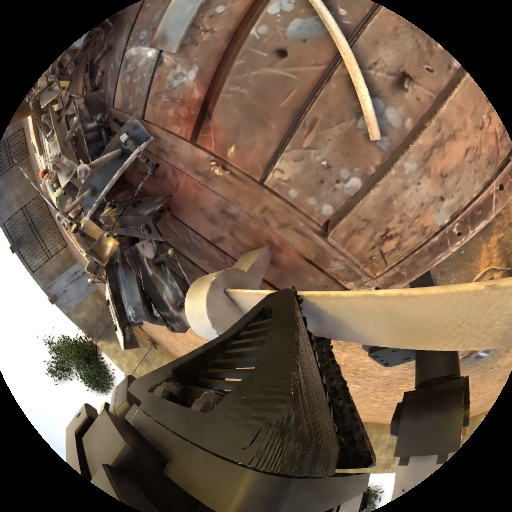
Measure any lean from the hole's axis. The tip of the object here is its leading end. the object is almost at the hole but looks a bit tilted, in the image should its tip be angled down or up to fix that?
its tip should be angled down.
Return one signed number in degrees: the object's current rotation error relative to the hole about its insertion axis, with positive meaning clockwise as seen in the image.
5
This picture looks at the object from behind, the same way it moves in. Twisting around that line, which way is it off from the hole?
Clockwise.
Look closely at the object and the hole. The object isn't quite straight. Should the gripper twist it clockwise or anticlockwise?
anticlockwise
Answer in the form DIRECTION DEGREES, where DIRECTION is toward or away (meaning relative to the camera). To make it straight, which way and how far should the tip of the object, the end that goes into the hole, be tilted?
toward 13
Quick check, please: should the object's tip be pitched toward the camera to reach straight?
Yes
